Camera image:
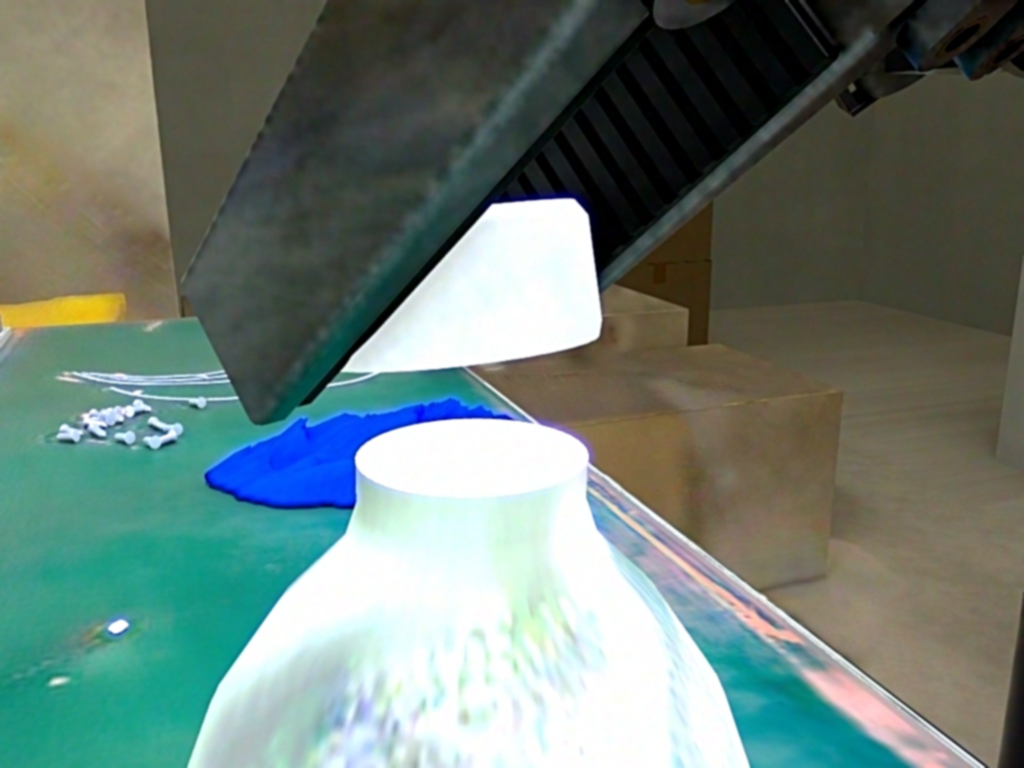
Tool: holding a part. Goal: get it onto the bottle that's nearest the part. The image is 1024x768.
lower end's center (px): x=462, y=348
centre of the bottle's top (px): x=472, y=453
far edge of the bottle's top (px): x=471, y=419
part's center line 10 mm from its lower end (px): x=453, y=270
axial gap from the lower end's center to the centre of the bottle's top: 13.7 mm
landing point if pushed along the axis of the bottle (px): x=463, y=450
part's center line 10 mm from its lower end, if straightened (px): x=460, y=270
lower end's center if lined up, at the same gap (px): x=471, y=350
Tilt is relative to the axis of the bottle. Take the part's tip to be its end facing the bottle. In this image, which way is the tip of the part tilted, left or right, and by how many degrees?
Right, 6 degrees
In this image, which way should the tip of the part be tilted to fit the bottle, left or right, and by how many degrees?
Left, 6 degrees
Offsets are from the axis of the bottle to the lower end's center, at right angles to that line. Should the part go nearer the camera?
Yes
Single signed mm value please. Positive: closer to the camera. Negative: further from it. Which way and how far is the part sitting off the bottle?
-1.3
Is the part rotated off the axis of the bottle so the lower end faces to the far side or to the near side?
near side
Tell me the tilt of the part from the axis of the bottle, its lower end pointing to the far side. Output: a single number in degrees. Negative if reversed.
-7
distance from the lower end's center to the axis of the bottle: 1.7 mm
